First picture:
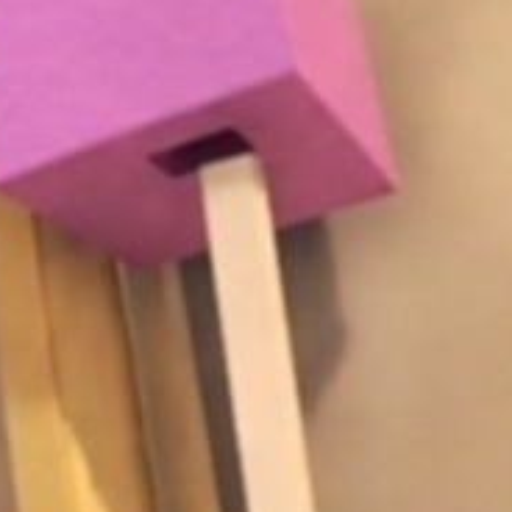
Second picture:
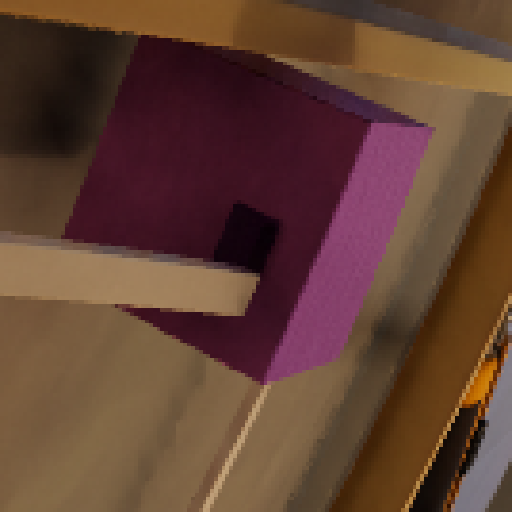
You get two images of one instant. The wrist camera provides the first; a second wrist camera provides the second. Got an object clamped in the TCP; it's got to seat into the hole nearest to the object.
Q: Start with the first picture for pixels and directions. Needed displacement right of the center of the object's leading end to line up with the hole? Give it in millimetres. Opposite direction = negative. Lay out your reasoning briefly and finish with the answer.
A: Leading end at (229, 163), hole at (201, 153)
Gap along the axis ≈ 4.2 mm
Pushed straight in, it lands at (223, 129)
Its miss has a component of 26.0 px right
Scale that way ≈ 9.26 px/mm
Offset = 26.0 / 9.26 = 2.8 mm
=> -2.8
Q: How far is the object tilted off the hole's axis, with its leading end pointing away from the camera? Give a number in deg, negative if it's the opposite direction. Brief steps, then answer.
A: If it were straight, the object would be seen about 64° from end-on
It's seen about 70° from end-on
Its rear end leans 70 - 64 = 6° away from the camera, so its leading end points towards the camera
=> -6
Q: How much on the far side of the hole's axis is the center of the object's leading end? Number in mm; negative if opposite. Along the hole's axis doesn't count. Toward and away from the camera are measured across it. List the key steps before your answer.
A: The first picture: leading end at (229, 163), hole at (201, 153)
The second picture: leading end at (242, 291), hole at (243, 248)
Let g be the gap along the axis, d the offset away from the first picture's camera, and s the offset to the right in the first picture
s ≈ 2.8 mm
In the first picture it looks 1.6 mm out along the axis: 0.89 g + 0.46 d - 0.01 s = 1.6
In the second picture it looks 5.5 mm across the axis (down is positive): -0.77 d + 0.64 s = 5.5
Solving: g = 4.3 mm, d = -4.8 mm
=> -4.8
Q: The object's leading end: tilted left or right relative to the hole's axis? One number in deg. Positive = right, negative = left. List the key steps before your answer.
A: Leading end at (229, 163)
30 mm back along its center line: (280, 439)
If it were straight, that would be at (277, 433)
The difference has a component of 2.5 px right
At about 10.02 px/mm, that's 2.5 / 10.02 = 0.2 mm
Its rear end leans asin(0.2 / 30) = 0° that way
=> 0
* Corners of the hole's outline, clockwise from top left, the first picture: (143, 157), (232, 125), (258, 150), (173, 179)
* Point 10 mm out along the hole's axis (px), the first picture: (215, 234)
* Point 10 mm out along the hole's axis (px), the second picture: (216, 251)
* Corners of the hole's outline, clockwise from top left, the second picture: (235, 199), (282, 222), (251, 297), (205, 273)
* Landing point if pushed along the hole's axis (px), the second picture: (253, 289)
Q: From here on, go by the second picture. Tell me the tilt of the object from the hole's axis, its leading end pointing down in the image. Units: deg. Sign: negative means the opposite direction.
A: 5
